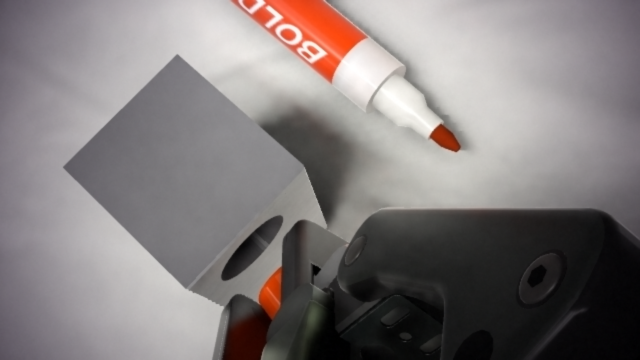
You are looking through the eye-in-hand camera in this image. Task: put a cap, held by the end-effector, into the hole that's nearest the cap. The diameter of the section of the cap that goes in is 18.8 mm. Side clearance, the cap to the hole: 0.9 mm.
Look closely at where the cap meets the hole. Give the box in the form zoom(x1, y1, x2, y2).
zoom(180, 150, 330, 300)
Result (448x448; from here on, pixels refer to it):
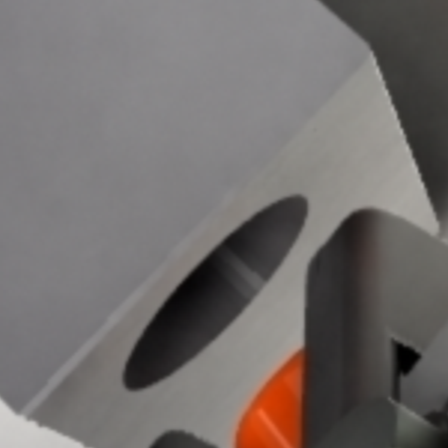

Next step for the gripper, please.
Tilt the cap's back end 5° toward the top of the picture and 8° to the far side, pivoting on its leading end. Move the cap 3.0 mm to the far side. Then guide it straight in.
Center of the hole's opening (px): (217, 293)
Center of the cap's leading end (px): (317, 382)
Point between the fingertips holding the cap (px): (354, 419)
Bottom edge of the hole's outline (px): (127, 389)
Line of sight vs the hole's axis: 76°
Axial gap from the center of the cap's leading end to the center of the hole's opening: 11.3 mm
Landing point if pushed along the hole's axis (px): (212, 284)
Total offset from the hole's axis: 3.0 mm
